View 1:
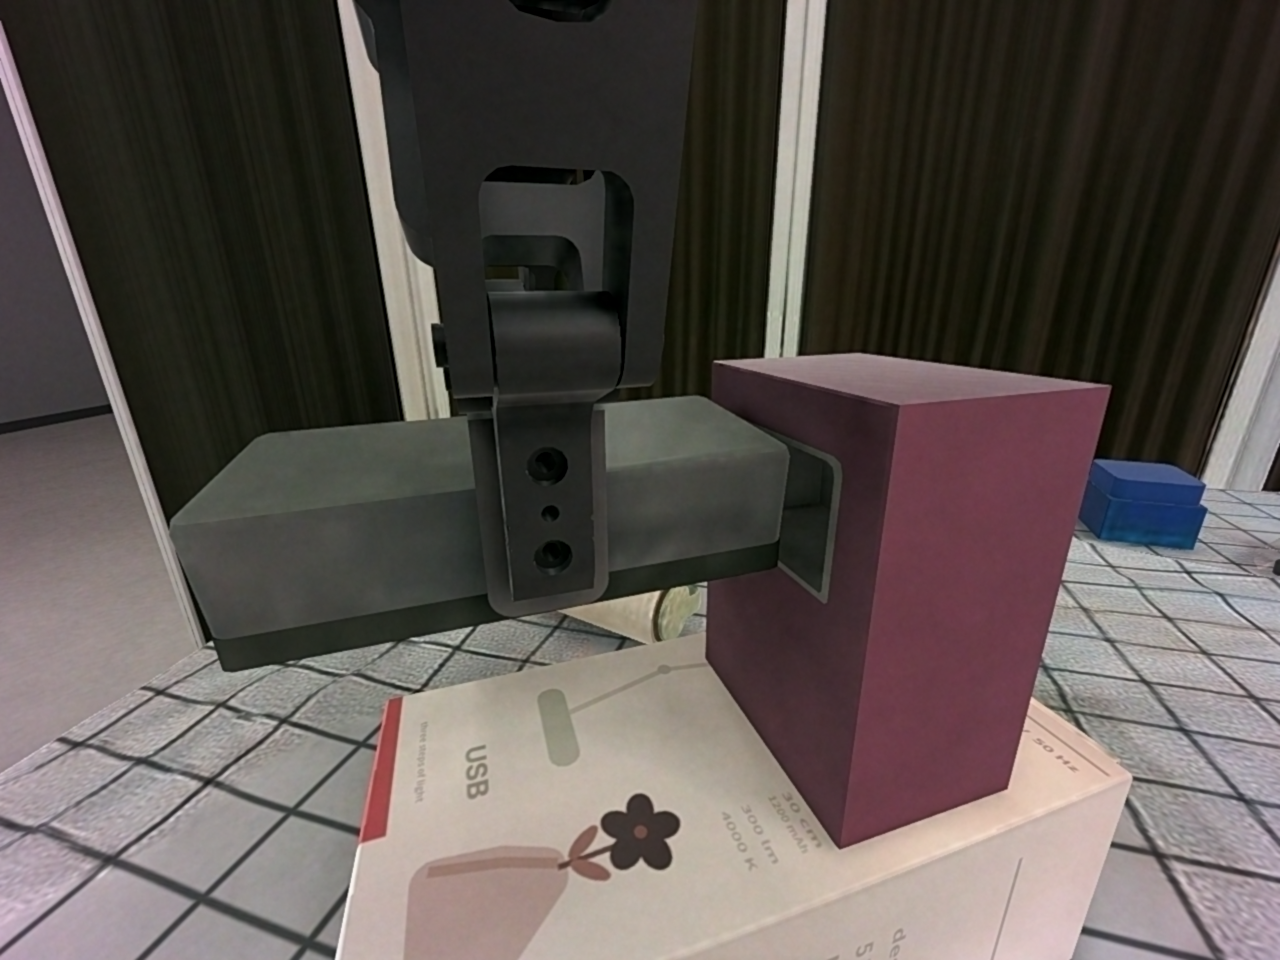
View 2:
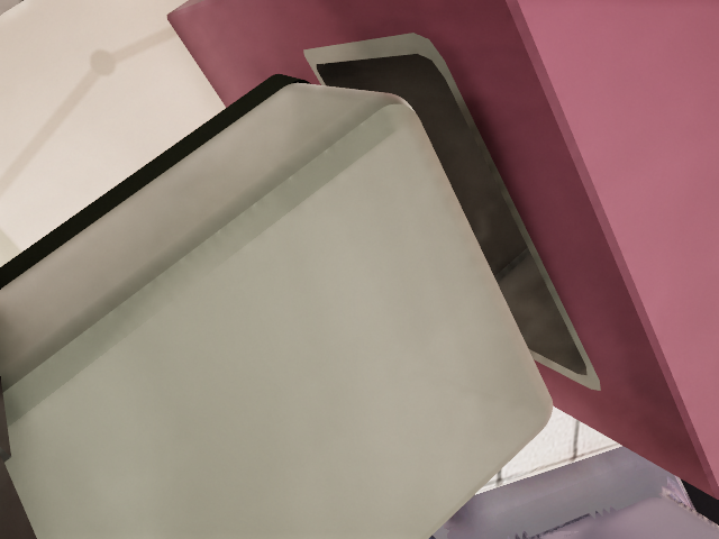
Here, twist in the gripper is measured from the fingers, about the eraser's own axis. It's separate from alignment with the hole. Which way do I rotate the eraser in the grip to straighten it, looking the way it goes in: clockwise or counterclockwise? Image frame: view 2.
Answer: counterclockwise
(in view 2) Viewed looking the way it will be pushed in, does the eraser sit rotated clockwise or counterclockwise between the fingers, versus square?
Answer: clockwise
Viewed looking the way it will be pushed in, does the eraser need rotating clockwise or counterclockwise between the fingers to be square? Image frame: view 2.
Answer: counterclockwise
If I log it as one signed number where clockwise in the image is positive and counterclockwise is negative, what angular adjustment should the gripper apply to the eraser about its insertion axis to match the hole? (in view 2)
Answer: -5°
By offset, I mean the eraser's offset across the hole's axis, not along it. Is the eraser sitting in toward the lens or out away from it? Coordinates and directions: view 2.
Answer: in
